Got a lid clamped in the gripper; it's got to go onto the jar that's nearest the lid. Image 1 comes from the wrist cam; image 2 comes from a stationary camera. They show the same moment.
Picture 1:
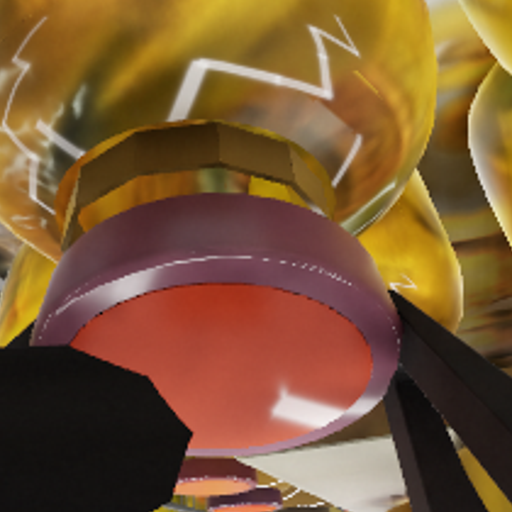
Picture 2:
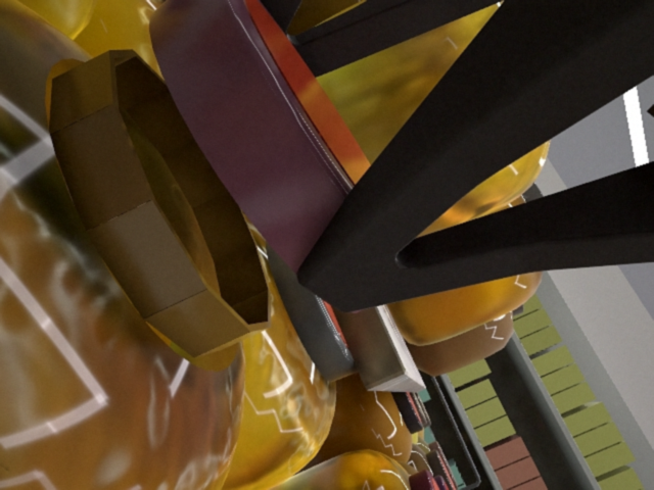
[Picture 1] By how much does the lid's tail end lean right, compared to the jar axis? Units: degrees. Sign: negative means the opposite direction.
-1
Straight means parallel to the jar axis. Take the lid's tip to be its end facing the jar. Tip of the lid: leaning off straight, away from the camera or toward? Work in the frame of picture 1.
Away
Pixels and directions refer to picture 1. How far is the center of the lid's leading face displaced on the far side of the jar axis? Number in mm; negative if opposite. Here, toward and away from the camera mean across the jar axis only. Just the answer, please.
3.3
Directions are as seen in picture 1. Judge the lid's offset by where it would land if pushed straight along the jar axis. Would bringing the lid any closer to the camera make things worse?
No
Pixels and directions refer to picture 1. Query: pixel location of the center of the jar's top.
(198, 255)
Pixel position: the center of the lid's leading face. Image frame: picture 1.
(215, 321)
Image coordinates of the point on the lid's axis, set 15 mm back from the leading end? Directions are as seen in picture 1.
(217, 383)
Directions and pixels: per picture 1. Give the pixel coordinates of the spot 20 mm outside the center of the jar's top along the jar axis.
(201, 335)
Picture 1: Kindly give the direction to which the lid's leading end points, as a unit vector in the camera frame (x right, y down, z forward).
[0.00, -0.66, 0.75]
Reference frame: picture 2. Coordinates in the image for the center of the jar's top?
(203, 192)
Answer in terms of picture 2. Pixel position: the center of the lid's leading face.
(274, 163)
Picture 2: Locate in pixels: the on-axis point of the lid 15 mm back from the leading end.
(333, 123)
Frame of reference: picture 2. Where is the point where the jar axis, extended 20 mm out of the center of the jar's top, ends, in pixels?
(291, 150)
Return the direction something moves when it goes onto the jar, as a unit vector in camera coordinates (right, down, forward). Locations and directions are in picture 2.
[-0.91, 0.42, 0.06]
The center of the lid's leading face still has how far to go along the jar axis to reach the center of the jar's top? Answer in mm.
15.2 mm
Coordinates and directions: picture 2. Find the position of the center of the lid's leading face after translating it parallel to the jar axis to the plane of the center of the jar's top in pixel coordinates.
(210, 194)
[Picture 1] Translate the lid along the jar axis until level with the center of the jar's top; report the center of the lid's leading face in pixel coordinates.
(211, 262)
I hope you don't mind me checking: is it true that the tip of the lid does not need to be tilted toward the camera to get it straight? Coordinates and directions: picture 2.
No
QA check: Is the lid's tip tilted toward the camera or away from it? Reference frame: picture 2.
The tip is tilted 8° away from the camera.
